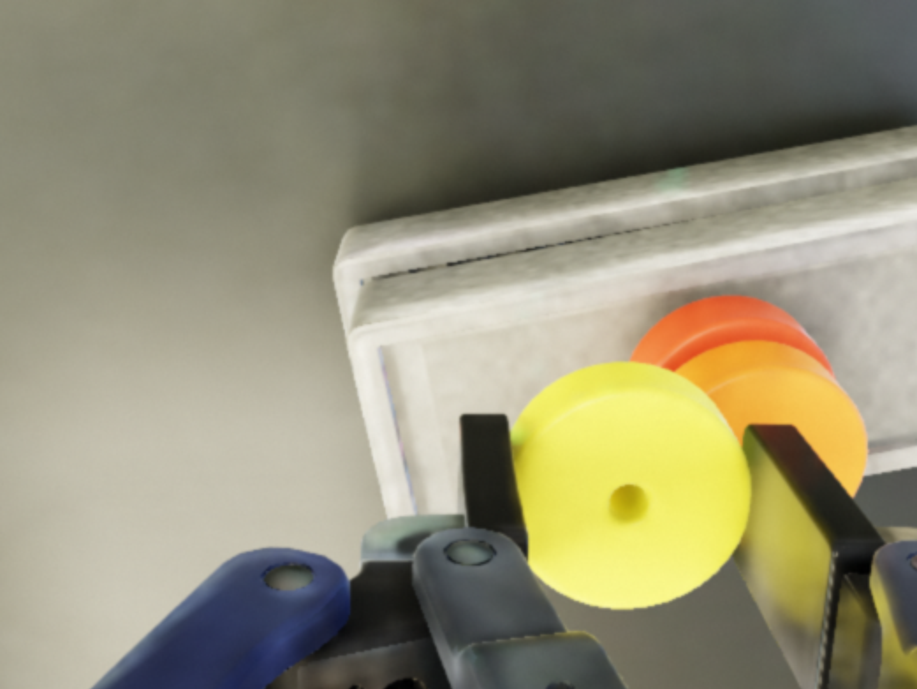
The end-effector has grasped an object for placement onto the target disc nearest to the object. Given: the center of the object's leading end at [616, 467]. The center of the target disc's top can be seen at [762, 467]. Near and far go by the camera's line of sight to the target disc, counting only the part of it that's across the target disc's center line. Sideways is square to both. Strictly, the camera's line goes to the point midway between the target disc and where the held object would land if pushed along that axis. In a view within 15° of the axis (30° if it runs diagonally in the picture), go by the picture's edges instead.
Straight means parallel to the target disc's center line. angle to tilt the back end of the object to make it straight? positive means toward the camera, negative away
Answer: -5°
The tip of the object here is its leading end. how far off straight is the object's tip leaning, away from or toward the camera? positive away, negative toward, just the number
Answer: +5°
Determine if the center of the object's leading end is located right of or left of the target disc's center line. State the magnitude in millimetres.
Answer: left, 20 mm
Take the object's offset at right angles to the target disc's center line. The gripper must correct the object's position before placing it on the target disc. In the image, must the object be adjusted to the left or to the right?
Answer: To the right
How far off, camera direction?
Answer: 17 mm too close to the camera.
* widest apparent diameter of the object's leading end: 233 px
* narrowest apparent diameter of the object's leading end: 208 px
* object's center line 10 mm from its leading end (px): [627, 499]
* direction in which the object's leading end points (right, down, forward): [0.01, -0.31, 0.95]
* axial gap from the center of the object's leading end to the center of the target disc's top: 10 mm
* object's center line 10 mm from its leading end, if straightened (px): [630, 504]
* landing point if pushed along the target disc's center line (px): [605, 435]
